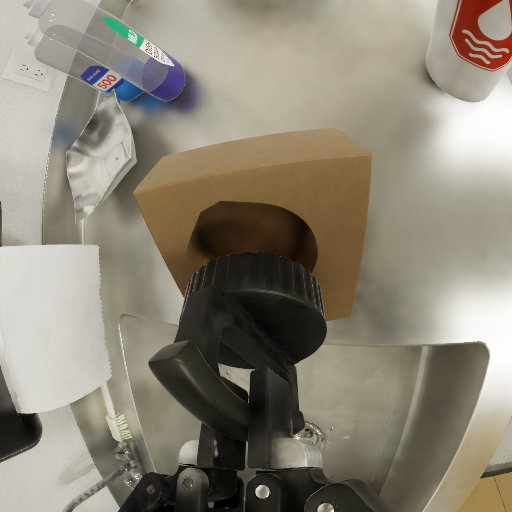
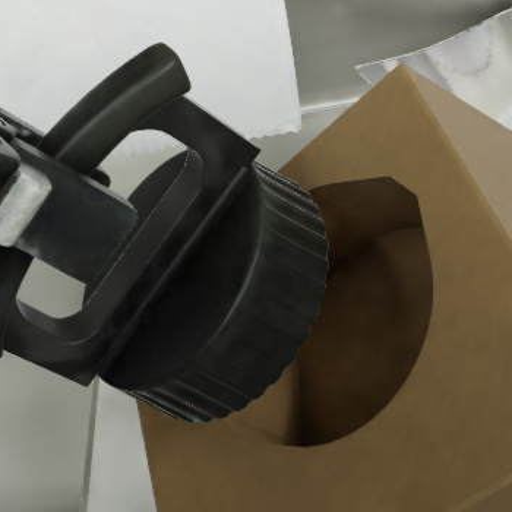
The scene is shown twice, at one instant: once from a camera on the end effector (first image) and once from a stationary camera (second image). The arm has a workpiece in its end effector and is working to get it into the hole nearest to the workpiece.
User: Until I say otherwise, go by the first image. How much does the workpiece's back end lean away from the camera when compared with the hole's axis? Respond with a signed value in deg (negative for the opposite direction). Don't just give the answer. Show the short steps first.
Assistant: If it were straight, the workpiece would be seen about 51° from end-on
It's seen about 51° from end-on
Its back end leans 51 - 51 = 0°
Answer: 0
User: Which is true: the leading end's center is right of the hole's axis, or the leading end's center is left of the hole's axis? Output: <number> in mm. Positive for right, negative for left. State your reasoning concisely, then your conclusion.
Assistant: Leading end at (253, 303), hole at (253, 261)
Gap along the axis ≈ 21.9 mm
Pushed straight in, it lands at (252, 273)
Its miss has a component of 0.9 px left
Scale that way ≈ 1.8 px/mm
Offset = 0.9 / 1.8 = 0.5 mm
Answer: -0.5
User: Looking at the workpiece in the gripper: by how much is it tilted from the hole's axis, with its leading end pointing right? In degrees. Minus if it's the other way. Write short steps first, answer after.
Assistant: Leading end at (253, 303)
50 mm back along its center line: (248, 398)
If it were straight, that would be at (257, 399)
The difference has a component of 8.9 px left
At about 2.54 px/mm, that's 8.9 / 2.54 = 3.5 mm
Its back end leans asin(3.5 / 50) = 4° that way, so its leading end points right
Answer: +4
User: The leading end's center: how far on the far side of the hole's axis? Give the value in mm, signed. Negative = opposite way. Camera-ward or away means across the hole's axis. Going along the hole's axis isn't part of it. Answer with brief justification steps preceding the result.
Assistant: The first image: leading end at (253, 303), hole at (253, 261)
The second image: leading end at (225, 294), hole at (313, 309)
Let g be the gap along the axis, d the offset away from the first image's camera, and s the offset to the right in the first image
s ≈ -0.5 mm
In the first image it looks 21.6 mm out along the axis: 0.66 g + 0.75 d = 21.6
In the second image it looks 6.5 mm across the axis (down is positive): 0.72 d + 0.69 s = 6.5
Solving: g = 21.9 mm, d = 9.5 mm
Answer: +9.5
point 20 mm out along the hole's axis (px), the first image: (254, 288)
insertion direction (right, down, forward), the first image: [-0.03, -0.65, 0.76]
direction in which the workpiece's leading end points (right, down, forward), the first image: [0.04, -0.64, 0.77]
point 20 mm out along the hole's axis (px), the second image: (257, 282)
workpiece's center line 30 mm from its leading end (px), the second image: (137, 245)
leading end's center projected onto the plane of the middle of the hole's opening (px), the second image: (286, 322)
